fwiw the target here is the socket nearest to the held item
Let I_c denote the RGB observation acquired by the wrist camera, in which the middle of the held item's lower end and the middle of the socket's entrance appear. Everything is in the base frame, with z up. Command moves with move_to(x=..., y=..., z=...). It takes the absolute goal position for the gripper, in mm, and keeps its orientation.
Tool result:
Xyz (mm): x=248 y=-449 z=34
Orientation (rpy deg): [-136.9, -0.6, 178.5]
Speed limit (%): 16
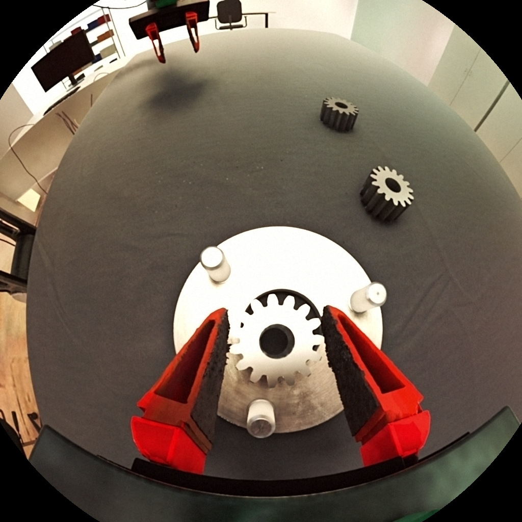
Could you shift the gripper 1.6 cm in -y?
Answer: move_to(x=248, y=-465, z=34)
